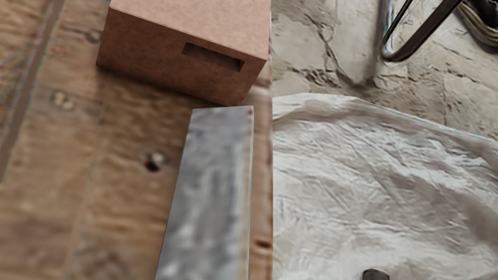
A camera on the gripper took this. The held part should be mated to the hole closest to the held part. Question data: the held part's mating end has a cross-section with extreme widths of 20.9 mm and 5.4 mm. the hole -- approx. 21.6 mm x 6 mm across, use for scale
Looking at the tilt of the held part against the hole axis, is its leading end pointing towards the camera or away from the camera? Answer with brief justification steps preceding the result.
If it were straight, the held part would be seen about 49° from end-on
It's seen about 39° from end-on
Its rear end leans 49 - 39 = 10° towards the camera, so its leading end points away from the camera
Answer: Away
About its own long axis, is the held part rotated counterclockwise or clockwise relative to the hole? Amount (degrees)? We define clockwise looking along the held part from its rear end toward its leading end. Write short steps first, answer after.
Across its leading end, its midline runs from (196, 111) to (253, 111)
Matched to the hole, that would run from (197, 101) to (251, 120)
So it's rolled about 25° counterclockwise
Answer: Counterclockwise, 25 deg
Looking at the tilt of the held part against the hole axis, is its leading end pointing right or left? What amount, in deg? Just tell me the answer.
Right, 1 deg
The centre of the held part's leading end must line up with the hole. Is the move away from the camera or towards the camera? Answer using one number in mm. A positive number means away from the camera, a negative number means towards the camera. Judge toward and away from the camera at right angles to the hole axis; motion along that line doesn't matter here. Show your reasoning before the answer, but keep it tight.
Leading end at (224, 111), hole at (213, 57)
Gap along the axis ≈ 19.5 mm
Pushed straight in, it lands at (229, 70)
Its miss has a component of 10.1 px away from the camera
Scale that way ≈ 2.06 px/mm
Offset = 10.1 / 2.06 = 4.9 mm
Answer: -4.9
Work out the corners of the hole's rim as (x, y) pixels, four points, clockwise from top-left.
(186, 41), (245, 61), (239, 72), (181, 53)
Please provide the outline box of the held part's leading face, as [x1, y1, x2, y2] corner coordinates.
[195, 104, 253, 117]
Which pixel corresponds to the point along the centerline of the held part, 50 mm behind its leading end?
(208, 229)
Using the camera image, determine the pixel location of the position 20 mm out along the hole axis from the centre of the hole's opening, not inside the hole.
(207, 100)
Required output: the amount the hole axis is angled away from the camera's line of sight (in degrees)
44 deg
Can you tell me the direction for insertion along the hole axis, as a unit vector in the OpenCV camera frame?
[0.06, -0.79, 0.62]
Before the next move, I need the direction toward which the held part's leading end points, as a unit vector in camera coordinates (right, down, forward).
[0.05, -0.66, 0.75]
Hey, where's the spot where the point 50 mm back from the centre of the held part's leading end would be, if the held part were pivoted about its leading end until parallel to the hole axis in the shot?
(209, 248)
